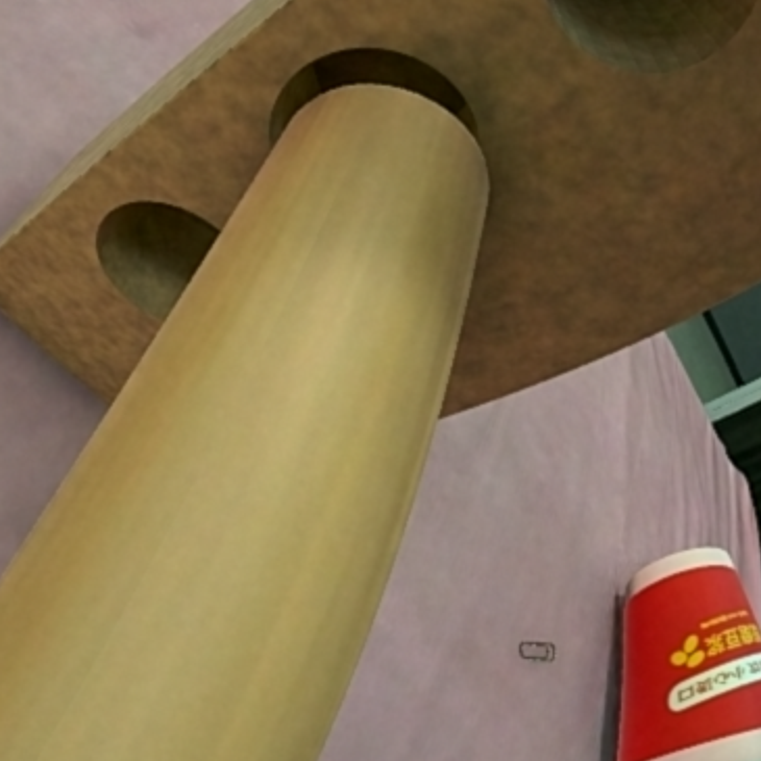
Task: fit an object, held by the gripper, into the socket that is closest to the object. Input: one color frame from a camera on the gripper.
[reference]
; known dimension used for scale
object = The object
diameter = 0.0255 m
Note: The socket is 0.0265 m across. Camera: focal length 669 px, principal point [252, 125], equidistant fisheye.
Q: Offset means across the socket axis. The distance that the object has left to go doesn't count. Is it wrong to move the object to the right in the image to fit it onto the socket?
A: Yes
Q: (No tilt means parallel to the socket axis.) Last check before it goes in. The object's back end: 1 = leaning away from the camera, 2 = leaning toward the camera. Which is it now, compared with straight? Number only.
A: 1
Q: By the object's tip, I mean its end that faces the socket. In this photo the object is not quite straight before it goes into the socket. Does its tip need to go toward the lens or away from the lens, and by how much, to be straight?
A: Away from the lens, 6°
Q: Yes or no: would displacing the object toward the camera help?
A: Yes
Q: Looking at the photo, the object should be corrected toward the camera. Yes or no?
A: Yes
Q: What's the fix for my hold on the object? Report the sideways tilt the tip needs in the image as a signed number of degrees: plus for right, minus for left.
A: -5°
